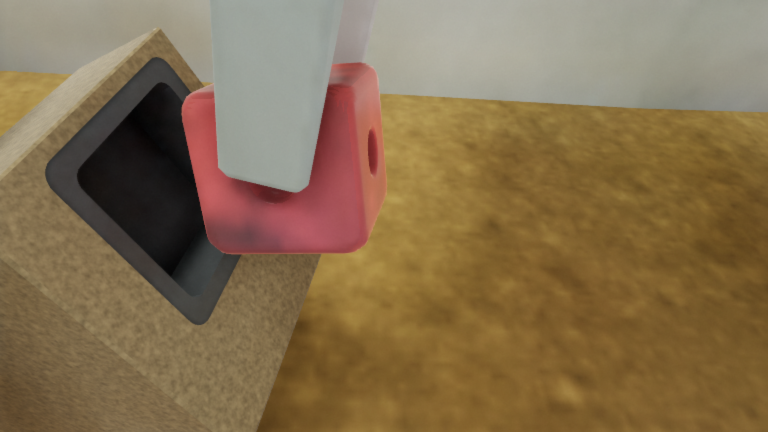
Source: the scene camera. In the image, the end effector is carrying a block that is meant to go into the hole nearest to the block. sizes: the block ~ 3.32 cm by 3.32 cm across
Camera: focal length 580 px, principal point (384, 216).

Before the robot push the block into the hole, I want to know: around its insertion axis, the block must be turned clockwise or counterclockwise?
Counterclockwise

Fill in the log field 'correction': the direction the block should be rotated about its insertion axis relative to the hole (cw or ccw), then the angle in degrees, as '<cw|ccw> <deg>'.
ccw 19

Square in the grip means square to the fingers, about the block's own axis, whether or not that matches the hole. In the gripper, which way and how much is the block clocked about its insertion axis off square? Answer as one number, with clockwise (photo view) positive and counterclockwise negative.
2°

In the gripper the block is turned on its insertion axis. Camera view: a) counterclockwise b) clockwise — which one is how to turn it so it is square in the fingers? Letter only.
a

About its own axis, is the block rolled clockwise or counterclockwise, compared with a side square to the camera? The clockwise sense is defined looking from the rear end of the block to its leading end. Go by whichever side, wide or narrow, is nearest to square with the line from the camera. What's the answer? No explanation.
Counterclockwise

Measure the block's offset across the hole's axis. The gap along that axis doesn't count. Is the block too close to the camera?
No.

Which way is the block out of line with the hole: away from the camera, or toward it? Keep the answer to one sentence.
It is out of line away from the camera.

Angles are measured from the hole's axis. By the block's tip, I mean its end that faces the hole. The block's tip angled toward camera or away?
toward

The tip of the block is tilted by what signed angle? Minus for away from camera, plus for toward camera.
+13°

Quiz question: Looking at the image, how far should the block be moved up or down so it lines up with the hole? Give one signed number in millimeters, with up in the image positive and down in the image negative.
-3 mm

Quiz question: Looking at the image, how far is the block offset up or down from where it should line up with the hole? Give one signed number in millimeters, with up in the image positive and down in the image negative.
+3 mm
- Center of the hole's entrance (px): (179, 187)
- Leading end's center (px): (224, 157)
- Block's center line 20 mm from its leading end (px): (312, 154)
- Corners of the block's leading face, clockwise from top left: (172, 98), (238, 70), (261, 199), (207, 256)
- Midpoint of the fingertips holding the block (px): (292, 148)
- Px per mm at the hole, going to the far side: 3.2
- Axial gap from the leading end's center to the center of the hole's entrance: 12 mm
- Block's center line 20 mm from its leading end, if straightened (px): (297, 130)
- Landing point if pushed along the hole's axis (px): (185, 171)
